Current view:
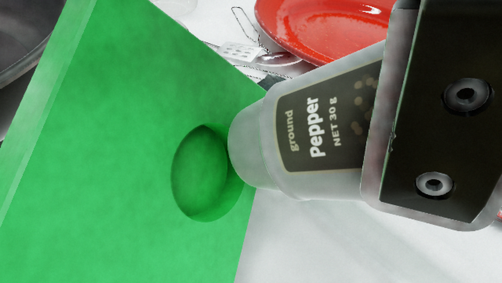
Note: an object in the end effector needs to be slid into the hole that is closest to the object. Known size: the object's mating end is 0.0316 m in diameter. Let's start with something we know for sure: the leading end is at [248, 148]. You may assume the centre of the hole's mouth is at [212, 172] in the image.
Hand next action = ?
Swing the object's rear end 11° down in the image, pivoting on its leading end. Shift the object 1.0 cm down in the image and 0.8 cm towards the camera. Then slide it straight in.
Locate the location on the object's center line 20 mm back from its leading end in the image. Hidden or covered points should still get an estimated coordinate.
[295, 140]
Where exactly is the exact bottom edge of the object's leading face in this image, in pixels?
[250, 184]
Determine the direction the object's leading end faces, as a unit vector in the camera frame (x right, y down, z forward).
[-0.77, 0.15, 0.62]
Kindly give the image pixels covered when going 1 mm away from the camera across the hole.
2.1
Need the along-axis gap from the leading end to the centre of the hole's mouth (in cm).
0.9
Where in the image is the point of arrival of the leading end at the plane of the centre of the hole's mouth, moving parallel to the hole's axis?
[230, 147]
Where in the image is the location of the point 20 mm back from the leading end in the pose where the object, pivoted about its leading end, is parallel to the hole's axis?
[294, 151]
